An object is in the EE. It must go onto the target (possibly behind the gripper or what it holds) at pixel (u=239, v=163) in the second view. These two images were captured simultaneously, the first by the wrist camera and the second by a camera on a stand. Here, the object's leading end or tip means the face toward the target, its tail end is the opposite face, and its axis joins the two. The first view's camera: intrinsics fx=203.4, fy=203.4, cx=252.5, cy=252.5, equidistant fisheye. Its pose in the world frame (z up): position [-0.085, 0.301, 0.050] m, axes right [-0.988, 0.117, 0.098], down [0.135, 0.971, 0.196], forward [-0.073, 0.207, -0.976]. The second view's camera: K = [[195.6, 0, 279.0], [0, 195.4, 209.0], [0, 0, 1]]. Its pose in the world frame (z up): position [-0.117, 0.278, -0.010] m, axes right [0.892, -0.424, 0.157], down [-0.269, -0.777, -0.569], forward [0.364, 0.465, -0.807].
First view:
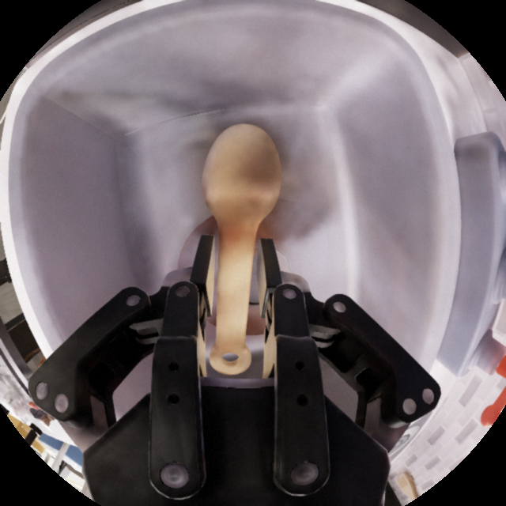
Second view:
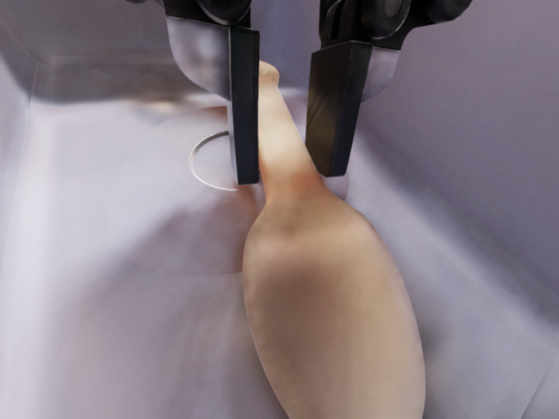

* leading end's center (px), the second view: (285, 165)
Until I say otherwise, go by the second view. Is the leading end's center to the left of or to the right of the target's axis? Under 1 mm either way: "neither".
right
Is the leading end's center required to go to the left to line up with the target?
yes
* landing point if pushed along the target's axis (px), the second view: (284, 169)
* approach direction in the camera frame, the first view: [-0.10, -0.20, 0.98]
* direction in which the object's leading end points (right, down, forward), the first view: [-0.10, -0.19, 0.98]
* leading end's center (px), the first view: (231, 261)
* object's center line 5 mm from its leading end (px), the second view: (287, 155)
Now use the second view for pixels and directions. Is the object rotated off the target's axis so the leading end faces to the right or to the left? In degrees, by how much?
0°
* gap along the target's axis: 2 mm
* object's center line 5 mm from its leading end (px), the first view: (231, 263)
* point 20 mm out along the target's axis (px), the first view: (266, 279)
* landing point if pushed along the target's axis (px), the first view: (231, 260)
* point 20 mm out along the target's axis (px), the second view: (238, 117)
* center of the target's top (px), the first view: (261, 269)
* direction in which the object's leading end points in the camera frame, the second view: [-0.15, 0.56, 0.81]
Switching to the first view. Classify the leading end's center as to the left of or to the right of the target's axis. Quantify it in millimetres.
left, 16 mm
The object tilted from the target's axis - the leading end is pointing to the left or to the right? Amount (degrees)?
0°
